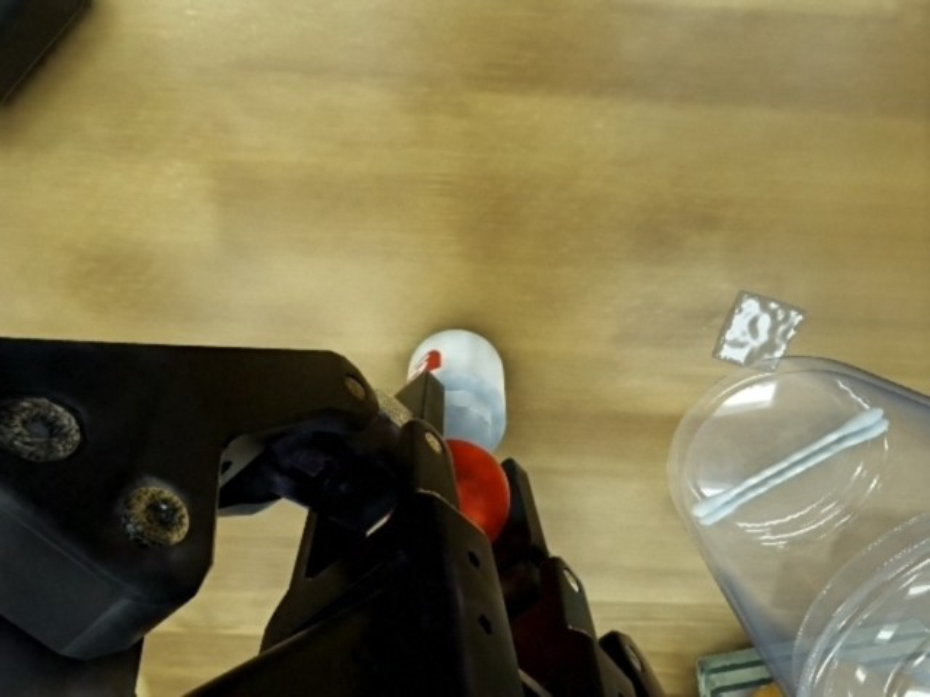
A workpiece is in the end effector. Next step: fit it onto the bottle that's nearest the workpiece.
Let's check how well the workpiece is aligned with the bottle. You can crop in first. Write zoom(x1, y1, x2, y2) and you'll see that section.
zoom(350, 330, 580, 560)
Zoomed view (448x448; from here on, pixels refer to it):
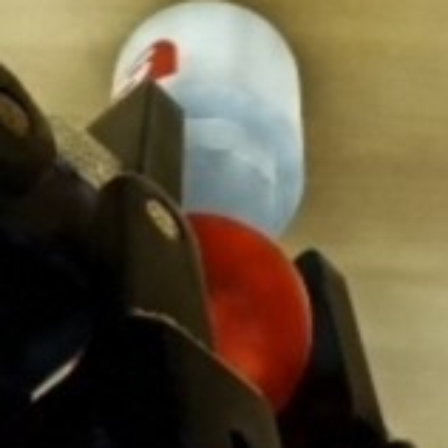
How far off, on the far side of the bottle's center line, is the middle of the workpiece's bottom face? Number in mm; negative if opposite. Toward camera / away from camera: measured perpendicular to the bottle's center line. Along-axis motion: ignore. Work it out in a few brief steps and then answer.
Leading end at (189, 315), bottle at (201, 217)
Gap along the axis ≈ 17.9 mm
Pushed straight on, it lands at (193, 241)
Its miss has a component of 24.1 px to the far side
Scale that way ≈ 6.26 px/mm
Offset = 24.1 / 6.26 = 3.8 mm
Answer: +3.8
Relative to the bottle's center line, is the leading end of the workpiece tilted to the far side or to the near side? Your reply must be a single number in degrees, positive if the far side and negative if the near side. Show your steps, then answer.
If it were straight, the workpiece would be seen about 35° from end-on
It's seen about 35° from end-on
Its tail end leans 35 - 35 = 0°
Answer: 0
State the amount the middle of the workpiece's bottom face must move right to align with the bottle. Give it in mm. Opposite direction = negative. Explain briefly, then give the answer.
Leading end at (189, 315), bottle at (201, 217)
Gap along the axis ≈ 17.9 mm
Pushed straight on, it lands at (193, 241)
Its miss has a component of 6.8 px left
Scale that way ≈ 7.13 px/mm
Offset = 6.8 / 7.13 = 1.0 mm
Answer: +1.0
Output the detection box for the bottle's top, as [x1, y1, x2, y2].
[122, 146, 279, 285]
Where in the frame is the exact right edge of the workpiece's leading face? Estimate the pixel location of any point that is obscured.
(308, 319)
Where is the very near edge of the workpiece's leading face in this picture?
(194, 209)
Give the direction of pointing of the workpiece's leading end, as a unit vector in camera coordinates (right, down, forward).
[-0.02, -0.32, 0.95]
